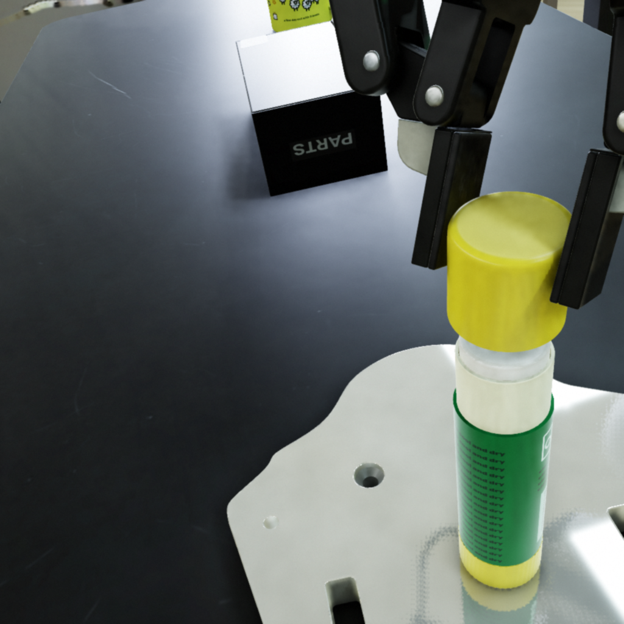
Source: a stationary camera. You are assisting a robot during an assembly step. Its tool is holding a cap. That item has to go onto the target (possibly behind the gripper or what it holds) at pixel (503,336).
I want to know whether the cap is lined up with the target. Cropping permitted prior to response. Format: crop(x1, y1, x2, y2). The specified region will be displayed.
crop(350, 150, 610, 410)
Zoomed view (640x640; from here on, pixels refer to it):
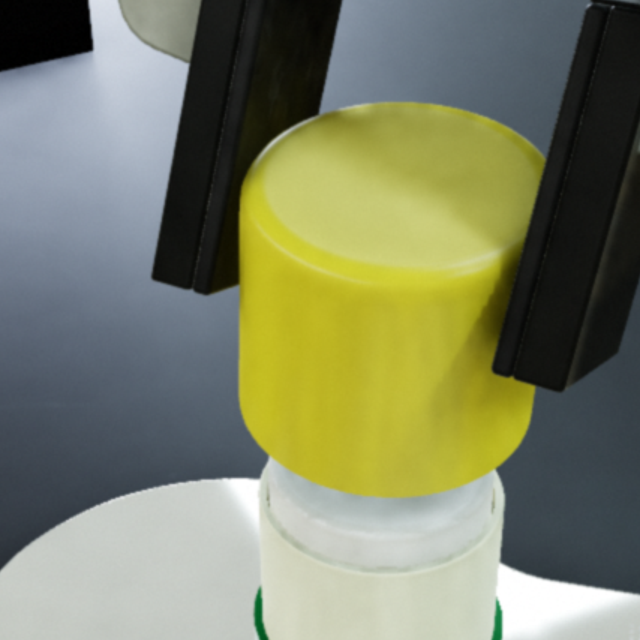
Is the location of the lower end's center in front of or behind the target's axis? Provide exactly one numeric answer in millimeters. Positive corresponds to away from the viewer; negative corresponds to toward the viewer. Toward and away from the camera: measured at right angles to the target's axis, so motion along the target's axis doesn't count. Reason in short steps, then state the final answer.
Lower end at (382,396), target at (379,457)
Gap along the axis ≈ 7.1 mm
Pushed straight on, it lands at (381,444)
Its miss has a component of 13.7 px away from the viewer
Scale that way ≈ 5.82 px/mm
Offset = 13.7 / 5.82 = 2.4 mm
Answer: 2.4
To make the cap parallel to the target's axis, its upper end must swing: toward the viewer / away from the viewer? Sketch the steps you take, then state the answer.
If it were straight, the cap would be seen about 51° from end-on
It's seen about 46° from end-on
Its upper end leans 51 - 46 = 5° toward the viewer, so its lower end points away from the viewer
Answer: Away
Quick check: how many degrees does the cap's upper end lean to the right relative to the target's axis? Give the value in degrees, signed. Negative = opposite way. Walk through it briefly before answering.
Lower end at (382,396)
20 mm back along its center line: (392,256)
If it were straight, that would be at (385,247)
The difference has a component of 7.5 px to the right
At about 10.09 px/mm, that's 7.5 / 10.09 = 0.7 mm
Its upper end leans asin(0.7 / 20) = 2° that way, so its lower end points to the left
Answer: 2
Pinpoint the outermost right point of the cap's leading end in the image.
(531,402)
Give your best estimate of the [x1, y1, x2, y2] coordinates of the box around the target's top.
[268, 389, 494, 533]
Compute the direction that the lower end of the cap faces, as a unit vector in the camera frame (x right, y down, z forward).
[0.14, 0.72, 0.68]
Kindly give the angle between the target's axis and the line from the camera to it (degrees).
49 degrees
